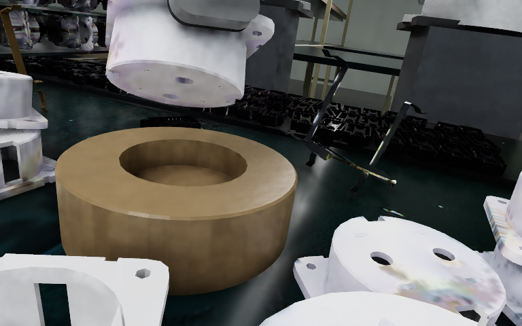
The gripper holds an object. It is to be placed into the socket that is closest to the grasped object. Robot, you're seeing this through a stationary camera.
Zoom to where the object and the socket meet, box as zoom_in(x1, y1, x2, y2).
zoom_in(30, 10, 270, 250)
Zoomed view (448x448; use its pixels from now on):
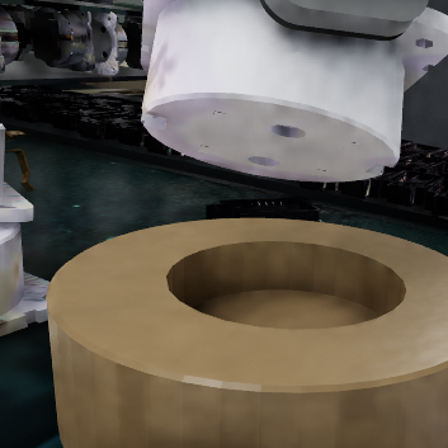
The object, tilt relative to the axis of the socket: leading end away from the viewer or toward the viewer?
Toward
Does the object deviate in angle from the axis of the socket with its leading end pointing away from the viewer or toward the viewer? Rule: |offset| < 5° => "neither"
Toward
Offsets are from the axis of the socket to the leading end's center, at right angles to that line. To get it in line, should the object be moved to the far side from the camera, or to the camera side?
To the far side from the camera, 1.3 mm.
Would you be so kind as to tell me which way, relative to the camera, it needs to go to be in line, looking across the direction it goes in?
Away from the camera
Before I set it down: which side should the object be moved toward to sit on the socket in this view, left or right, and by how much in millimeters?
Right, 3.8 millimeters
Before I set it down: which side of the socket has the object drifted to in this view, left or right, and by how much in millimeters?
Left, 3.8 millimeters
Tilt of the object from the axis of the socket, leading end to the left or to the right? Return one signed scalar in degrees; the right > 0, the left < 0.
-4
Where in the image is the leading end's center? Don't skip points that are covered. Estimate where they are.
x=274, y=148
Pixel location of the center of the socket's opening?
x=291, y=278
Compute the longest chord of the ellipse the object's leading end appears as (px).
261
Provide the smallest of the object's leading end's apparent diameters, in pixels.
75
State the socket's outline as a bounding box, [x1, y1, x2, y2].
[167, 241, 404, 329]
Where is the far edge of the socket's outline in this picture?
x=291, y=241
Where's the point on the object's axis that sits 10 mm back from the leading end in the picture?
x=281, y=90
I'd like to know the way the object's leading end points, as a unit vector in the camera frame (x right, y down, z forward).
[-0.08, 0.99, -0.11]
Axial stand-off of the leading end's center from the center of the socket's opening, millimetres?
23.7 mm
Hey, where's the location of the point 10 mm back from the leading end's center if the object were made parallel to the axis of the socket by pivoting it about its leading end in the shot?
x=277, y=86
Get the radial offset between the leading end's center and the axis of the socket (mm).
4.1
